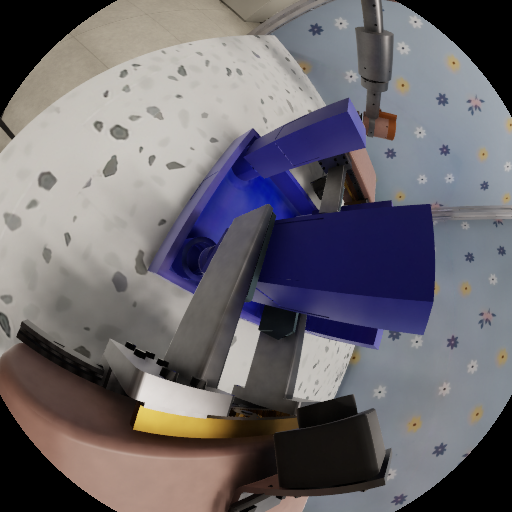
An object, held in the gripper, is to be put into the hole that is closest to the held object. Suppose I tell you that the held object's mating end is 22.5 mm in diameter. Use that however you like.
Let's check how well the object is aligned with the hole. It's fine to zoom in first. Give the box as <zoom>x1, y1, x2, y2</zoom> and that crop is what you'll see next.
<zoom>120, 190, 290, 360</zoom>
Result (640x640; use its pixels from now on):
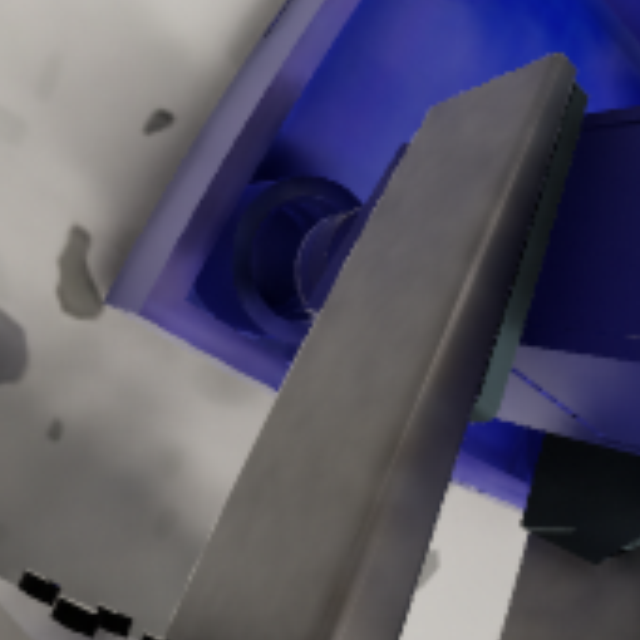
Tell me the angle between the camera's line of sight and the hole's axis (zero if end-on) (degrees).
27°
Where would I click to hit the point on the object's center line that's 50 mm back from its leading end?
[529, 284]
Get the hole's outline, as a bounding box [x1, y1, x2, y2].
[250, 194, 365, 325]
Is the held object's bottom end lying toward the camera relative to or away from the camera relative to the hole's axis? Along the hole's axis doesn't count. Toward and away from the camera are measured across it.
Away
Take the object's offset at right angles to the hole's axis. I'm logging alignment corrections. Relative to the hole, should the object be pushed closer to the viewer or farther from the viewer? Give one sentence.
It should be pushed closer to the viewer.
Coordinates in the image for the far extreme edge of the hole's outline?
[365, 262]
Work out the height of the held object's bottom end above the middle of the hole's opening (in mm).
8.2 mm
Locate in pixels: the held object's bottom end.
[342, 270]
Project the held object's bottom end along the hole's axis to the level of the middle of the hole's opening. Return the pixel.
[321, 269]
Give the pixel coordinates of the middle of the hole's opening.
[310, 260]
